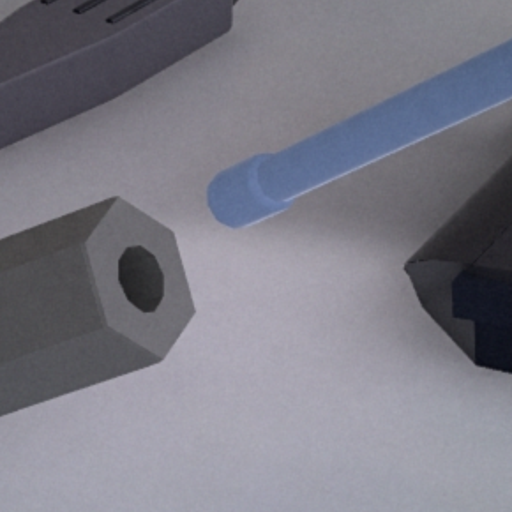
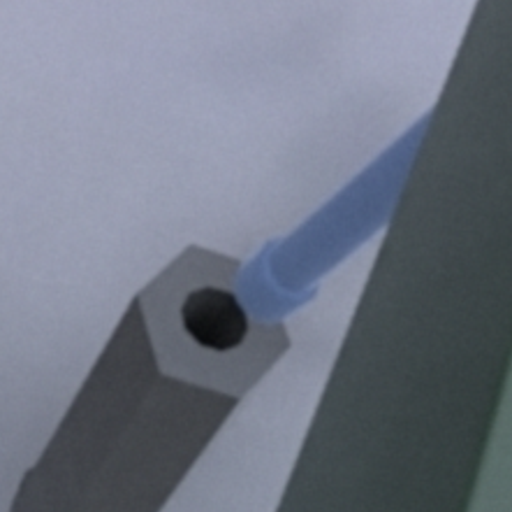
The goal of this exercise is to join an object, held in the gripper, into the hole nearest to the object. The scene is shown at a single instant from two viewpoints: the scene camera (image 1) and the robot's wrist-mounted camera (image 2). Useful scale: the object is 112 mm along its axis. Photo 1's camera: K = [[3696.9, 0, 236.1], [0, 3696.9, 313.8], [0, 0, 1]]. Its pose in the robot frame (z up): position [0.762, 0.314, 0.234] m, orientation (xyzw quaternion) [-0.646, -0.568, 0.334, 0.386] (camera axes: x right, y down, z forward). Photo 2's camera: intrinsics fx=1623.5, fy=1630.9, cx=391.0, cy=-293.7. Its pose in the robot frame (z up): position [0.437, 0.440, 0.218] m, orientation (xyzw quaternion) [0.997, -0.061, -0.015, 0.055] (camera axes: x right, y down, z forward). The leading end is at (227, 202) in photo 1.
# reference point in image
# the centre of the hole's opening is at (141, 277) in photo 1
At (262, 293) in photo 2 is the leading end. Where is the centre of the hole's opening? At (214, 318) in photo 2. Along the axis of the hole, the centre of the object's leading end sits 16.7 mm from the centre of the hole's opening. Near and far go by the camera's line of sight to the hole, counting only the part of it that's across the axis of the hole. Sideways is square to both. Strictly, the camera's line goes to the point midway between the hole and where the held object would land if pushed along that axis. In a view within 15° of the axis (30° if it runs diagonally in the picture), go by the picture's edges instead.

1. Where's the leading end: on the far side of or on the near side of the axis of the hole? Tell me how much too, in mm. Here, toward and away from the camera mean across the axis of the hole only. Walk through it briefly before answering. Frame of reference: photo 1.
Photo 1: leading end at (227, 202), hole at (141, 277)
Photo 2: leading end at (262, 293), hole at (214, 318)
Let g be the gap along the axis, d the offset away from photo 1's camera, and s the offset downward in photo 1
s ≈ -4.5 mm
In photo 1 it looks 11.5 mm out along the axis: 0.8 g + 0.6 d = 11.5
In photo 2 it looks 2.8 mm across the axis (right is positive): -1.0 d + 0.05 s = 2.8
Solving: g = 16.6 mm, d = -3.0 mm
=> near side, 3.0 mm

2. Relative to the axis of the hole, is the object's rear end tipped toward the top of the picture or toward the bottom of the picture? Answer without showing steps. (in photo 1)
up

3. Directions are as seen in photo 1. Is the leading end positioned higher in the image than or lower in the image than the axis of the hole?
higher

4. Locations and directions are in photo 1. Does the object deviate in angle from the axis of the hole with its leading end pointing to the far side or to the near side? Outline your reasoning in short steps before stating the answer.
If it were straight, the object would be seen about 55° from end-on
It's seen about 48° from end-on
Its rear end leans 55 - 48 = 7° to the near side, so its leading end points to the far side
=> far side
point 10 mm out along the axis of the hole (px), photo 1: (210, 253)
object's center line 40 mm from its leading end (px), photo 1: (488, 68)
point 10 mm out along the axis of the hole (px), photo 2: (242, 276)
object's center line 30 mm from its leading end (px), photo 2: (385, 188)
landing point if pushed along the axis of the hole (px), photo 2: (214, 364)
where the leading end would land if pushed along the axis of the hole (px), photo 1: (112, 245)

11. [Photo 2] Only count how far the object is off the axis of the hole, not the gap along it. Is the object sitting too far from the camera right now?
No

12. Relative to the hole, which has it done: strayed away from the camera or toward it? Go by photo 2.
toward
